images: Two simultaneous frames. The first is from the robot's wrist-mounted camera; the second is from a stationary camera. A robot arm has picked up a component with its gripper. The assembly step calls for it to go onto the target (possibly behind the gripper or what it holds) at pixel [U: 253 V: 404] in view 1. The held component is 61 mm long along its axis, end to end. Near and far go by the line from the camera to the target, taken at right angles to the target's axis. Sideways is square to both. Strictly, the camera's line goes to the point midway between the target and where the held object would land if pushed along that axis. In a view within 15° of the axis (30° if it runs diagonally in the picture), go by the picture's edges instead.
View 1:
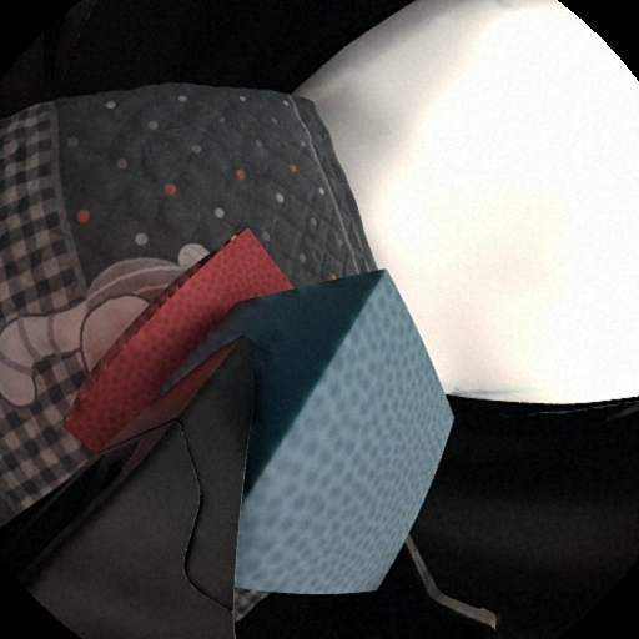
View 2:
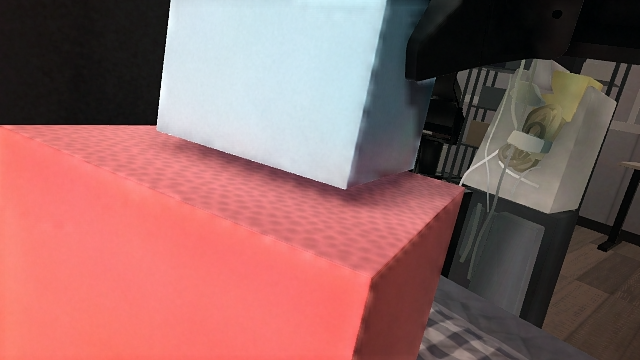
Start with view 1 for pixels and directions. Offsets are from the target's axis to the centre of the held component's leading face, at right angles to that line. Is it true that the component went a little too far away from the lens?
No

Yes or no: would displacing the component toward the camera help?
No
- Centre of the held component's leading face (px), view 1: (241, 416)
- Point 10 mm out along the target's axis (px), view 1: (268, 409)
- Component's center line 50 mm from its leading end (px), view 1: (349, 461)
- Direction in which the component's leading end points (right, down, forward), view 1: [-0.70, 0.06, 0.71]
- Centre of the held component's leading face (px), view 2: (298, 152)
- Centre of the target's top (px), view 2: (275, 161)
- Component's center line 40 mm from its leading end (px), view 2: (324, 19)
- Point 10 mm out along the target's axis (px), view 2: (281, 129)
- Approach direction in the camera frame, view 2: [-0.19, 0.95, 0.23]
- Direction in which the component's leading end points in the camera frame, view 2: [-0.20, 0.96, 0.21]
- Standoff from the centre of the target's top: 3.3 mm
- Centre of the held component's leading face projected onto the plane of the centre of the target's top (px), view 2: (296, 162)
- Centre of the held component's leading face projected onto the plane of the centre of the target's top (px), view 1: (237, 414)

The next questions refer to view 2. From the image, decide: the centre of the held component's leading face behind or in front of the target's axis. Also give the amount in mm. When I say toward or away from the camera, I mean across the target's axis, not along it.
Behind, 4.5 mm

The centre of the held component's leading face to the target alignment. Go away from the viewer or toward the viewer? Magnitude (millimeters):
Toward, 4.5 mm
